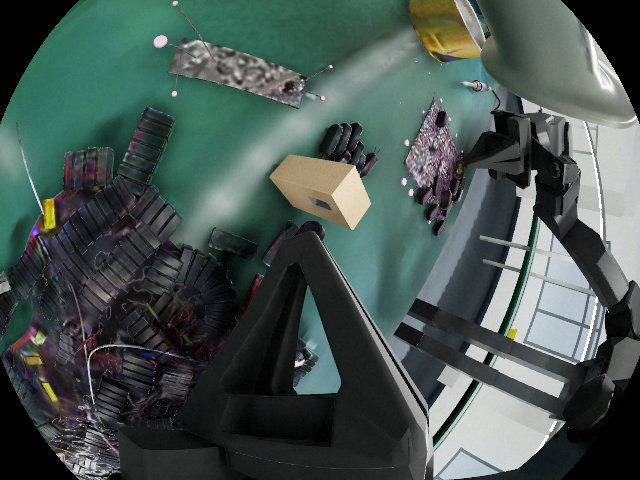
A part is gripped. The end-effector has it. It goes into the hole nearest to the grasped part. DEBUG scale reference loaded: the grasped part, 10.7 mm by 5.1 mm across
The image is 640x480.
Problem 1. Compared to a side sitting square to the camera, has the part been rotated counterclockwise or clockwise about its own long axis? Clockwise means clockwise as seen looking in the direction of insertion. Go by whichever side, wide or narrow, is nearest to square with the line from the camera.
Counterclockwise
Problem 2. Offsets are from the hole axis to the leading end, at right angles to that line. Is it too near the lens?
Yes
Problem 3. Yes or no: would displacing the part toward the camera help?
No
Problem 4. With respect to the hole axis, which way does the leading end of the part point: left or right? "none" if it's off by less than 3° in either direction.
none
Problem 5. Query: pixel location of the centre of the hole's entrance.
[320, 203]
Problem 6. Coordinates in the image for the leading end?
[318, 223]
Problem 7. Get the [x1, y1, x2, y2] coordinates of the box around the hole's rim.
[308, 196, 332, 211]
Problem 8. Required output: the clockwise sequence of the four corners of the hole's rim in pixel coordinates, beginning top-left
[308, 196], [327, 202], [332, 211], [314, 204]
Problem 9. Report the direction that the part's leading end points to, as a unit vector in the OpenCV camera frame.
[0.58, -0.79, 0.21]
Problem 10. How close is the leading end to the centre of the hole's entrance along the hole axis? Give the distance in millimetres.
8.6 mm
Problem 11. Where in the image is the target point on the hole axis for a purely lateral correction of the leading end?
[308, 218]
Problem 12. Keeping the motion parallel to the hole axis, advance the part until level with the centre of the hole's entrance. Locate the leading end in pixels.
[330, 208]
